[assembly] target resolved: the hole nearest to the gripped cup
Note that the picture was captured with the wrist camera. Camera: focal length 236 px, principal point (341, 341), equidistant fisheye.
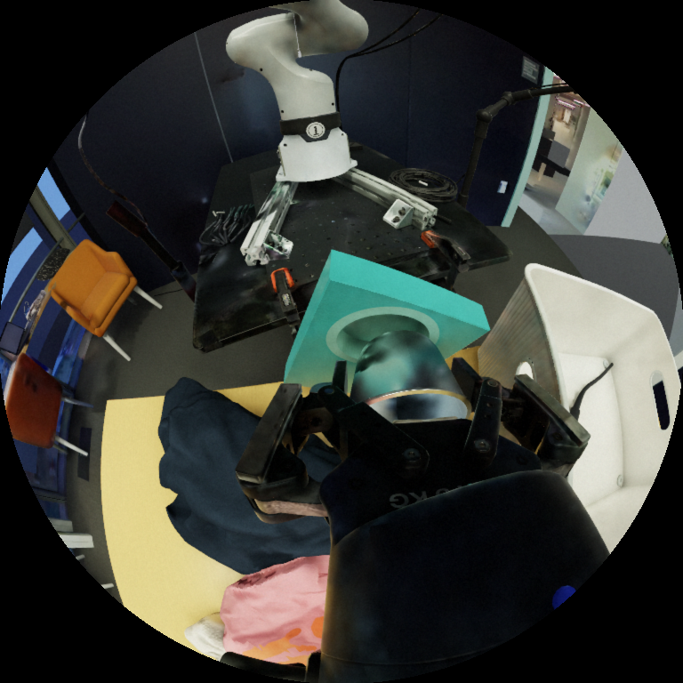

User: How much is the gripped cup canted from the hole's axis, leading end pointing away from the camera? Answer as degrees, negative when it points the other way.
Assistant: 15
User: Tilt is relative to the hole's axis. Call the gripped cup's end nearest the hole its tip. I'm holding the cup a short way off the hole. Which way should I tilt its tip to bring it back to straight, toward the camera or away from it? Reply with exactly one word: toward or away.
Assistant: toward
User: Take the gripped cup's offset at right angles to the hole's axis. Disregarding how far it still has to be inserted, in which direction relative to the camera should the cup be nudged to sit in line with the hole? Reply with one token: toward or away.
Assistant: toward
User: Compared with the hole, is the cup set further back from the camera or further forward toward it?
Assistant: Further back
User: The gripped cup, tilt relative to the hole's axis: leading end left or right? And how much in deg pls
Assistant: left, 3°
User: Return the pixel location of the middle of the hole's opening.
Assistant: (383, 341)
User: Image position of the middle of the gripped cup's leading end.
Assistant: (397, 357)
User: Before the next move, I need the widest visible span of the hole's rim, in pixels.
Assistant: 93 px
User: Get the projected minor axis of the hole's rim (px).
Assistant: 47 px
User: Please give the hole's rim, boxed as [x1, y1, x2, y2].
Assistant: [336, 314, 429, 361]
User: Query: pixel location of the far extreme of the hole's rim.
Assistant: (385, 361)
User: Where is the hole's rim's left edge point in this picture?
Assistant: (337, 345)
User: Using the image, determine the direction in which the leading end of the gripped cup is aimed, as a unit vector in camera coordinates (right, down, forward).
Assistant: [0.03, -0.70, 0.71]
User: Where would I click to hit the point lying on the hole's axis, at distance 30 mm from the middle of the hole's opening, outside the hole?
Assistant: (385, 381)
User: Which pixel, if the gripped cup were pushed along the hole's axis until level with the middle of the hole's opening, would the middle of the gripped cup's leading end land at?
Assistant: (396, 348)
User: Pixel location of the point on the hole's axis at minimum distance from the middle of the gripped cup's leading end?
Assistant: (383, 351)
